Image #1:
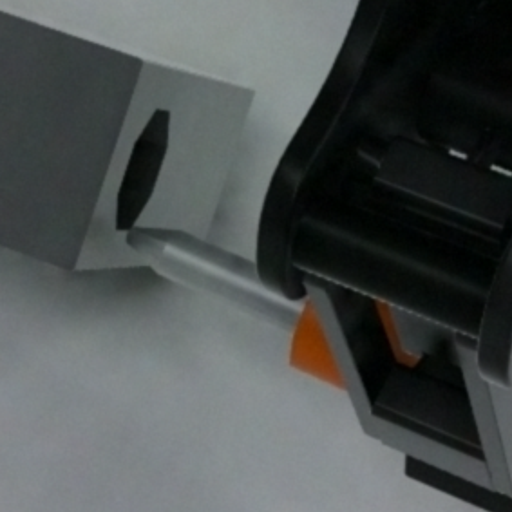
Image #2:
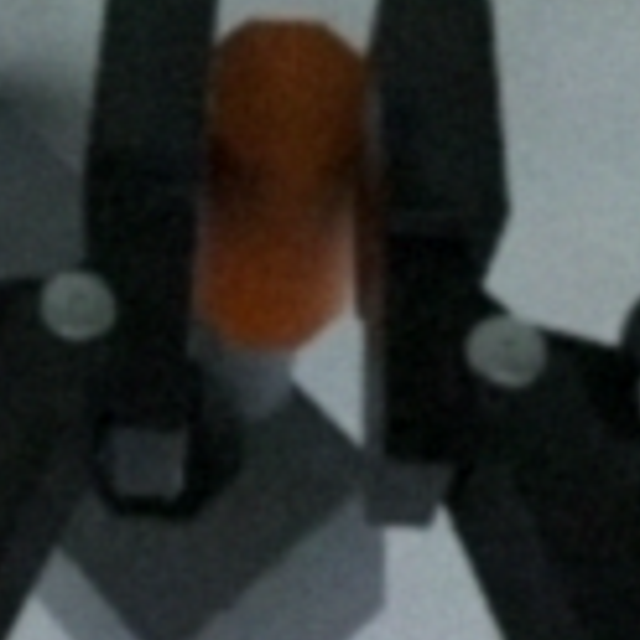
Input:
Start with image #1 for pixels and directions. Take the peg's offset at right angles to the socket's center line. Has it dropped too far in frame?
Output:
Yes
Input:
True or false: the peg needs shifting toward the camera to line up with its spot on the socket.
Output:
False
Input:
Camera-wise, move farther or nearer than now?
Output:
Farther
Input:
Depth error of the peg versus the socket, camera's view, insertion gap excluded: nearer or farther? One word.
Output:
nearer
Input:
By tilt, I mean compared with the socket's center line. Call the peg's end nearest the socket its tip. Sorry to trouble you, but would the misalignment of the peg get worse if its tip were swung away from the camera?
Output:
Yes
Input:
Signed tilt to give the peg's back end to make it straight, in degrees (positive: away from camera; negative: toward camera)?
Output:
+3°
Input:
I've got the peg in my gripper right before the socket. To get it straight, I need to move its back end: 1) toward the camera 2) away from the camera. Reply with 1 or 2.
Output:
2
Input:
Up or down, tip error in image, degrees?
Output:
Up 4°
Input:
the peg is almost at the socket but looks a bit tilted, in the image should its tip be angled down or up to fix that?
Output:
its tip should be angled down.
